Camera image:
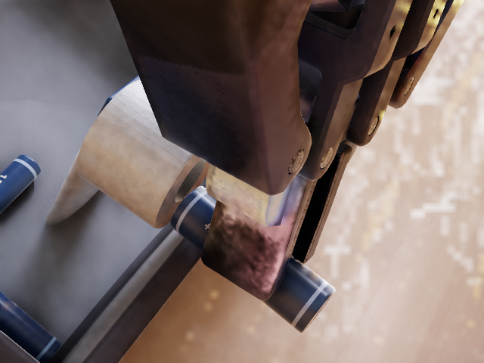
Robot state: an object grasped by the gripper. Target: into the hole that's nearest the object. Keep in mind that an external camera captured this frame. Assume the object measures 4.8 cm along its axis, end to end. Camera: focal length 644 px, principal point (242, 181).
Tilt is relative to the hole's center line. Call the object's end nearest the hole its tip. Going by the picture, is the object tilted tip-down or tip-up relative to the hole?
tip-up
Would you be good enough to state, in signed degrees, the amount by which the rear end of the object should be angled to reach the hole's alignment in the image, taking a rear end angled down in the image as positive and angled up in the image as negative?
-4°
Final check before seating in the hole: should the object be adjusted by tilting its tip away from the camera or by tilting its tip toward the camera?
It should be adjusted by tilting its tip 8° toward the camera.
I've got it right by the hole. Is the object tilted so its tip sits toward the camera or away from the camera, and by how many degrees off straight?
Tip away from the camera, 8°
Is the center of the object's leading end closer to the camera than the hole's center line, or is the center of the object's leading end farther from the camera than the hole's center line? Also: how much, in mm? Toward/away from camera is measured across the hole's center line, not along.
5 mm closer
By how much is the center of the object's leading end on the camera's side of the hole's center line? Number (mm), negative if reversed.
5
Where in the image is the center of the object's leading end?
(184, 204)
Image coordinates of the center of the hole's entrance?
(190, 180)
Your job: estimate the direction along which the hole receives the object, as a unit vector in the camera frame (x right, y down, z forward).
[-0.82, -0.55, 0.14]
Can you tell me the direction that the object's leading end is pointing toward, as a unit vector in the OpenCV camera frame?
[-0.76, -0.58, 0.29]
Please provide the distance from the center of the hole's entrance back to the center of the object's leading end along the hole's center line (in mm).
3
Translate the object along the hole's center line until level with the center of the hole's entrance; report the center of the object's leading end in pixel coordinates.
(174, 197)
